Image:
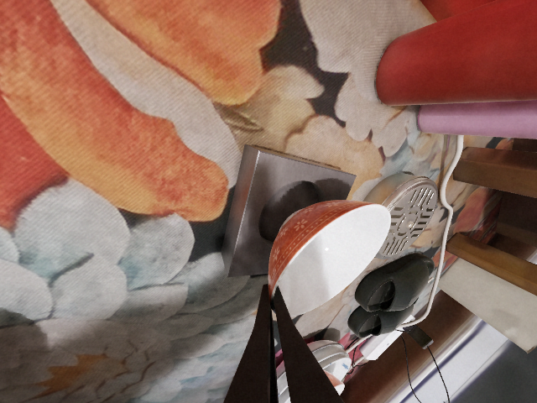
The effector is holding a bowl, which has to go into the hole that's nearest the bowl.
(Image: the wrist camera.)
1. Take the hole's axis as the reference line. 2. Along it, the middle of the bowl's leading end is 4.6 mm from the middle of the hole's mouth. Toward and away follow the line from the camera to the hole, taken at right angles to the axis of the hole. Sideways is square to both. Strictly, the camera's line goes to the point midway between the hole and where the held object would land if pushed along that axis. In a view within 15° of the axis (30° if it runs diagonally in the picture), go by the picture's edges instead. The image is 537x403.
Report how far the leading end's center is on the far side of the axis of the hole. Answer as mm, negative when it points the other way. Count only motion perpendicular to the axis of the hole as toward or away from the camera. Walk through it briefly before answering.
Leading end at (298, 227), hole at (295, 218)
Gap along the axis ≈ 4.6 mm
Pushed straight in, it lands at (296, 225)
Its miss has a component of 5.8 px away from the camera
Scale that way ≈ 0.75 px/mm
Offset = 5.8 / 0.75 = 7.7 mm
So: 7.7
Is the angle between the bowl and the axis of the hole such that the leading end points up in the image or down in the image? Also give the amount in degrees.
2 degrees up
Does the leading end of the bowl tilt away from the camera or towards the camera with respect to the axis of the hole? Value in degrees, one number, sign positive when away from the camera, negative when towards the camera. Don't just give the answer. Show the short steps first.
Leading end at (298, 227)
30 mm back along its center line: (319, 250)
If it were straight, that would be at (318, 246)
The difference has a component of 3.7 px away from the camera
At about 0.75 px/mm, that's 3.7 / 0.75 = 4.9 mm
Its tail end leans asin(4.9 / 30) = 9° that way, so its leading end points towards the camera
So: -9
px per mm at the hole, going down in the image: 1.1
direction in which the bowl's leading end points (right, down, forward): [-0.46, -0.51, 0.73]
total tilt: 10 degrees
